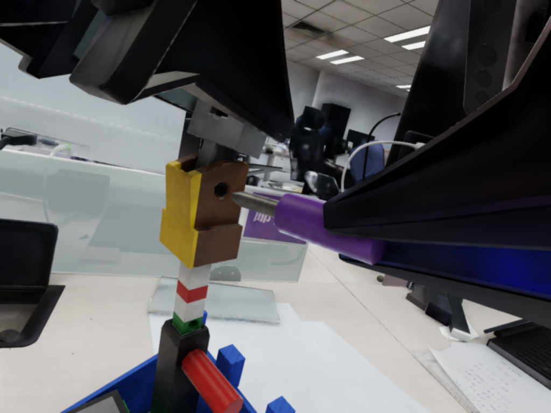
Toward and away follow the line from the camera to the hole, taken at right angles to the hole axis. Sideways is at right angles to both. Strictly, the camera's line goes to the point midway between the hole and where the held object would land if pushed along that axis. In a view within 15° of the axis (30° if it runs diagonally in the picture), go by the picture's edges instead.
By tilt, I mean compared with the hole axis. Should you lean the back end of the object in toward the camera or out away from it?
toward
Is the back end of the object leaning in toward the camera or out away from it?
away
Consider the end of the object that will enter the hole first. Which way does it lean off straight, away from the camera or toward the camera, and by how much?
Toward the camera, 3°
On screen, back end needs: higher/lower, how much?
Lower, 8°
